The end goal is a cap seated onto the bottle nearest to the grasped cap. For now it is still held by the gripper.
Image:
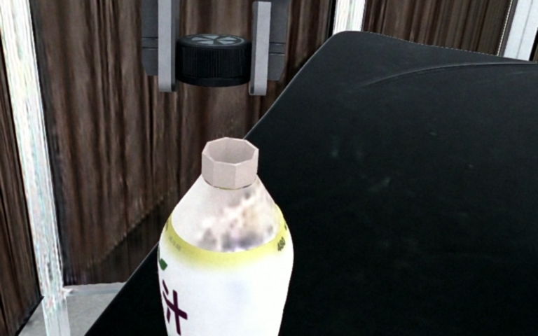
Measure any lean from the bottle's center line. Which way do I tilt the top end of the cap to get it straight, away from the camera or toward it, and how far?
Toward the camera, 10 degrees
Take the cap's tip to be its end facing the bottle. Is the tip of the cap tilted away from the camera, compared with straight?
No
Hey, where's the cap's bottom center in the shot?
[213, 77]
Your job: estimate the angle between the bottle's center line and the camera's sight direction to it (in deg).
60 degrees
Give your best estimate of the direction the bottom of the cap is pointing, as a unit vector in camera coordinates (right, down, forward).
[-0.04, 0.93, 0.37]
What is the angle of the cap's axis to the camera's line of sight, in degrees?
76 degrees
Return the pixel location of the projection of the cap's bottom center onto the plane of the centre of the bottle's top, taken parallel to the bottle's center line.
[212, 149]
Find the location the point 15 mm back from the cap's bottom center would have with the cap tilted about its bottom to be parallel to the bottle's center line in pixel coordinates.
[214, 44]
